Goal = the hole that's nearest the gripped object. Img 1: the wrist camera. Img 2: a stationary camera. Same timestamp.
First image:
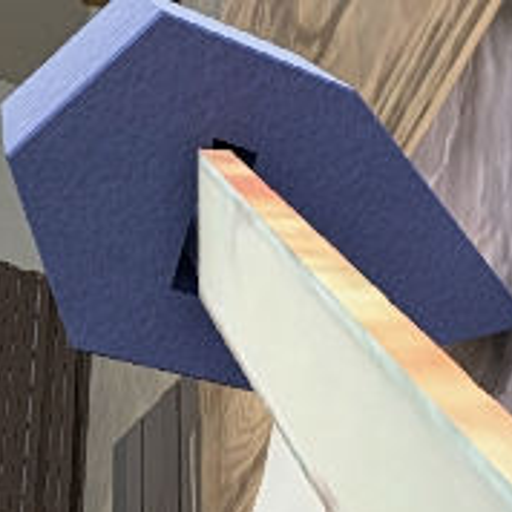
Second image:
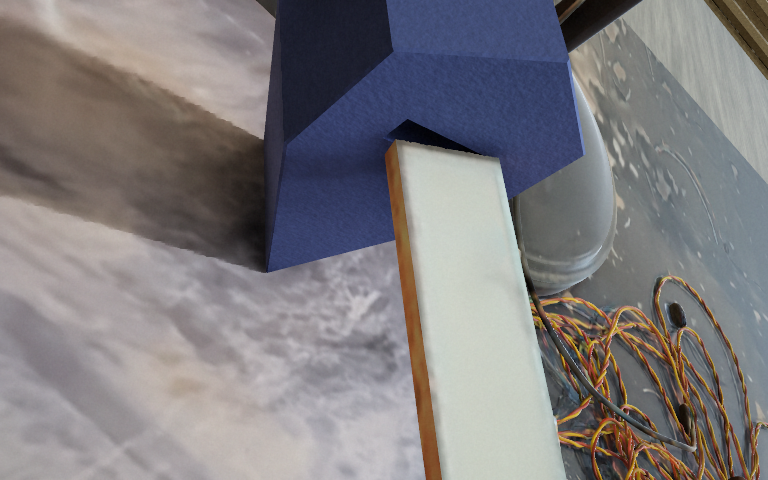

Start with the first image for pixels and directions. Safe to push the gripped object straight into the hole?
No. Turn the gripped object 16.1 degrees clockwise, as seen from its tail end. Then guide it straight in.
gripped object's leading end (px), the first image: (213, 225)
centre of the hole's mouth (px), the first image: (213, 222)
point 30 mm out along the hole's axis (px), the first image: (244, 270)
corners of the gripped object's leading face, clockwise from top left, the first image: (197, 148), (230, 150), (229, 296), (198, 296)
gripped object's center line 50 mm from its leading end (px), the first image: (277, 308)
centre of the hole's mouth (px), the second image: (442, 150)
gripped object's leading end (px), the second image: (442, 155)
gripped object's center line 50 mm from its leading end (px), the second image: (477, 360)
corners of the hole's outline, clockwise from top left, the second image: (382, 137), (407, 118), (497, 162), (472, 177)
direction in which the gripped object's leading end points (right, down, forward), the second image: [-0.11, -0.89, 0.45]
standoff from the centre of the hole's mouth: 2 mm
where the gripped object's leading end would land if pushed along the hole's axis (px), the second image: (441, 149)
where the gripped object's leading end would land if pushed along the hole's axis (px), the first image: (212, 223)
